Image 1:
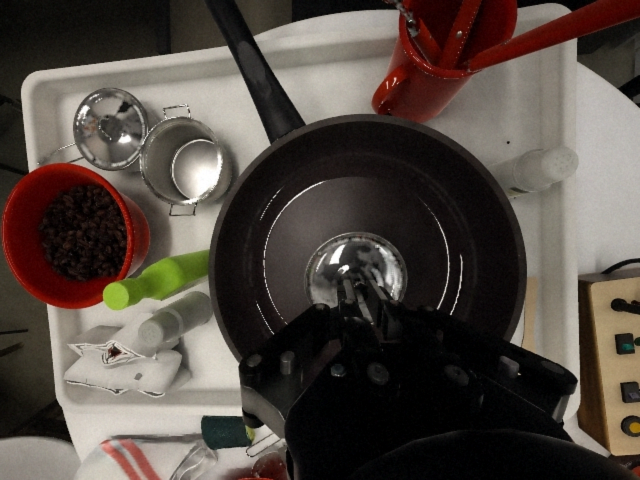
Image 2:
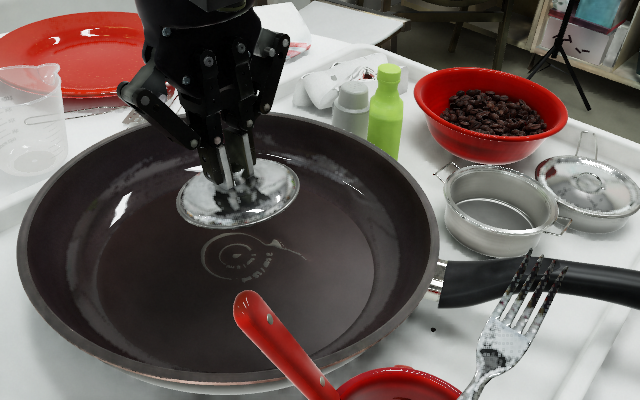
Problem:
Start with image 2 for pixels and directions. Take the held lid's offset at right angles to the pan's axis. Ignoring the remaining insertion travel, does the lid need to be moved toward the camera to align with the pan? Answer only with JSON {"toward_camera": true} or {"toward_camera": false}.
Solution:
{"toward_camera": true}
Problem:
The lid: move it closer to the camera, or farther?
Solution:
Closer
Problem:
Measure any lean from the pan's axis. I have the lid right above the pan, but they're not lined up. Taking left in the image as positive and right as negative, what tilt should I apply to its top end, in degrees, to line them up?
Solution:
-8.6°
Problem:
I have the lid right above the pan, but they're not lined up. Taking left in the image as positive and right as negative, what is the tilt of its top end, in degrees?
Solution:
8.6°
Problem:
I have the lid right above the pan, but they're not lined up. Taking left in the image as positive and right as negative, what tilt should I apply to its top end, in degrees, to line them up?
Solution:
-8.6°
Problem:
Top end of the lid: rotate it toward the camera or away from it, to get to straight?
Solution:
Toward
